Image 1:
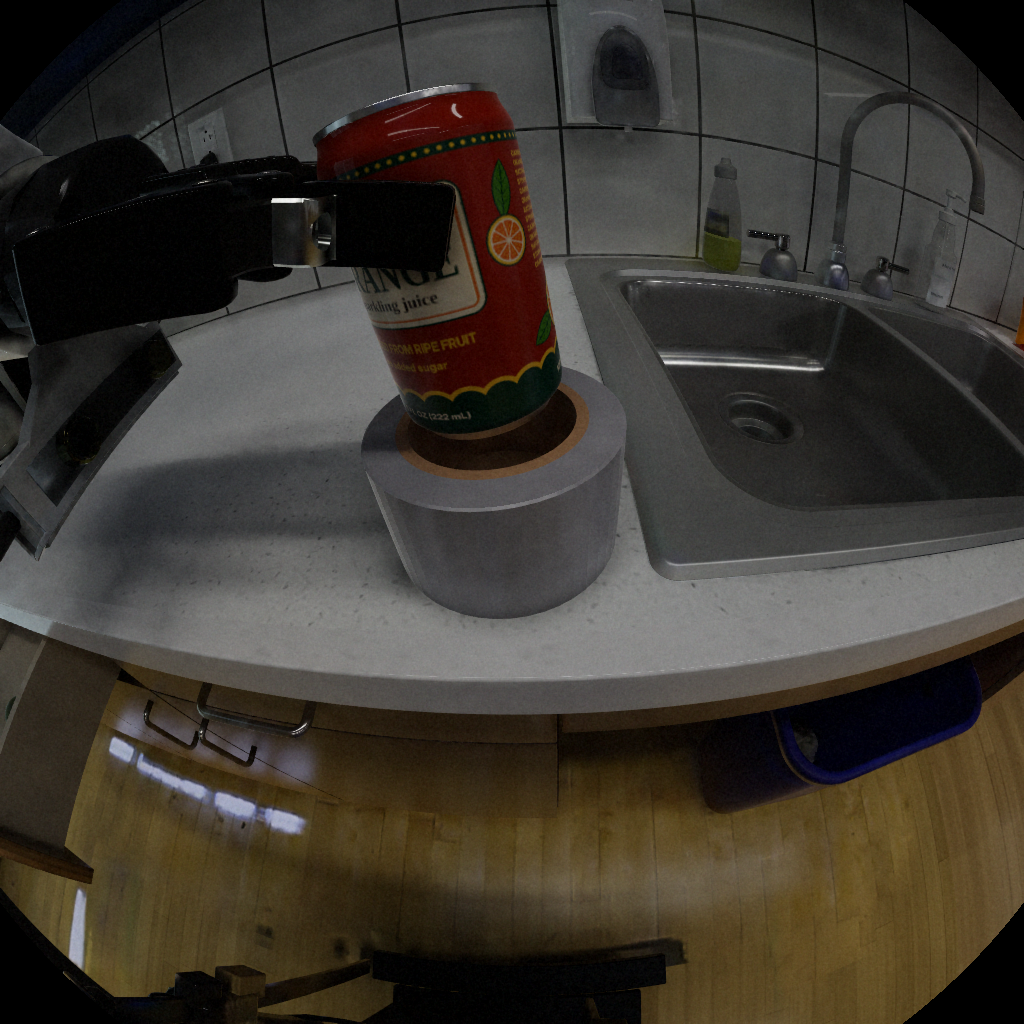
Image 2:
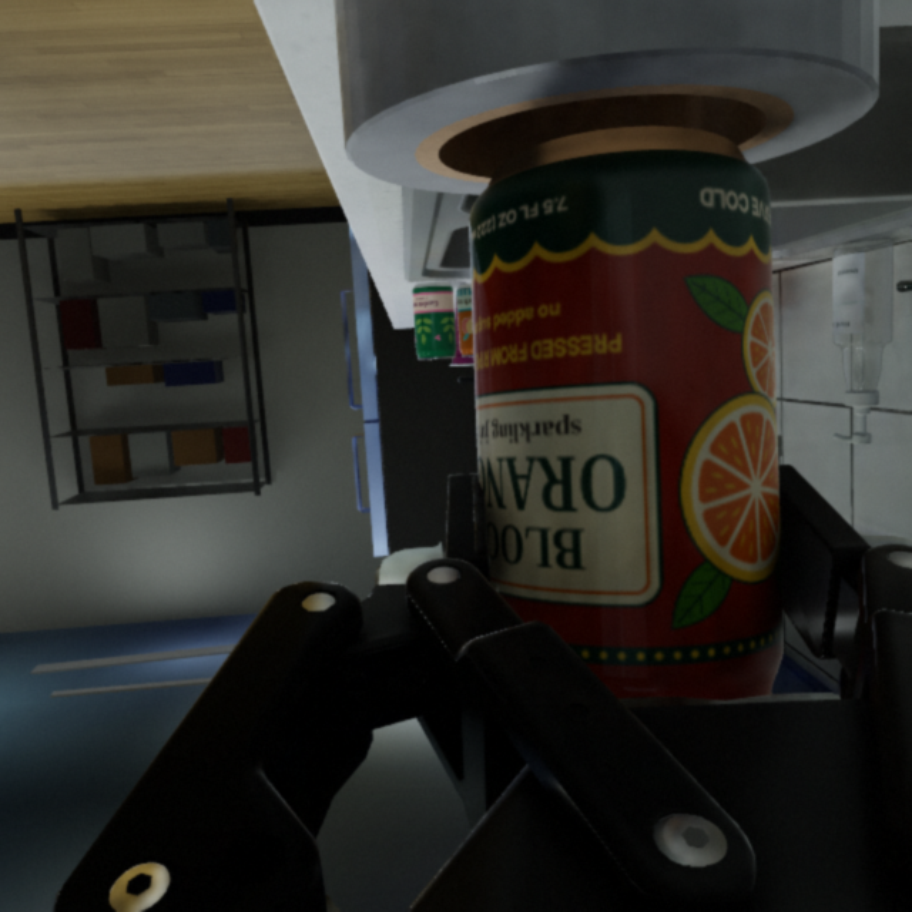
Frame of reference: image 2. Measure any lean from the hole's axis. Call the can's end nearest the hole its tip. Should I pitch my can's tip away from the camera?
No.

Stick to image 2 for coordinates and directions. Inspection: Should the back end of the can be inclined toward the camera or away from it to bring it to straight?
The back end should be inclined 7° away from the camera.

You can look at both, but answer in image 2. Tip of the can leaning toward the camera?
No

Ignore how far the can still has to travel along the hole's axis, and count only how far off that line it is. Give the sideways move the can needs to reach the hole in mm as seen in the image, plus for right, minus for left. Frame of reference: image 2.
-2.9 mm
